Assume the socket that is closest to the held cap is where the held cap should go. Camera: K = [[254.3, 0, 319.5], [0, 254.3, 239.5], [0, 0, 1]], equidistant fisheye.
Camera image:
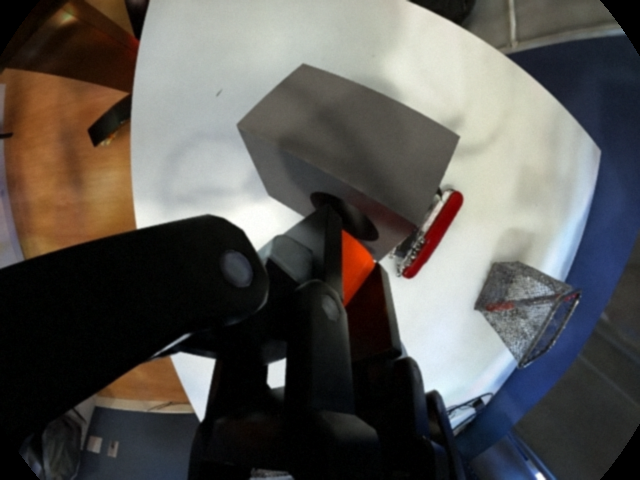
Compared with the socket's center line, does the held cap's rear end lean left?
Yes
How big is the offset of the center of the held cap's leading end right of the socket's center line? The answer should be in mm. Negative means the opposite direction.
5
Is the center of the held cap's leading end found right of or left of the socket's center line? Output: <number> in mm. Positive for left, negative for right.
-5
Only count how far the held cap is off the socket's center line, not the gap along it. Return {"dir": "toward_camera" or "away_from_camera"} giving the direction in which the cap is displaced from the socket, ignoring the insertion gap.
{"dir": "away_from_camera"}
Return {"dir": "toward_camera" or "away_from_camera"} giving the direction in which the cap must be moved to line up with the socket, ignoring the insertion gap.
{"dir": "toward_camera"}
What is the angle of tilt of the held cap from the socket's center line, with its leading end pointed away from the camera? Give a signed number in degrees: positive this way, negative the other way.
2
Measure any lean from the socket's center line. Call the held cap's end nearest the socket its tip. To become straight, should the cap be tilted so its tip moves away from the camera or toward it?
It should be tilted so its tip moves toward the camera.
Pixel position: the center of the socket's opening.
(343, 218)
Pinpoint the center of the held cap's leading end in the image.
(344, 245)
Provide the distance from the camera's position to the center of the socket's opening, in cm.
8.9 cm
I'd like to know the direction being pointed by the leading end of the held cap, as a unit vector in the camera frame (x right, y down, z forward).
[0.61, -0.76, 0.24]
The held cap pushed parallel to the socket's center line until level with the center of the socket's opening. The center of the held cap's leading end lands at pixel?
(353, 231)
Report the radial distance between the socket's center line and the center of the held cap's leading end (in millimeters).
8 mm
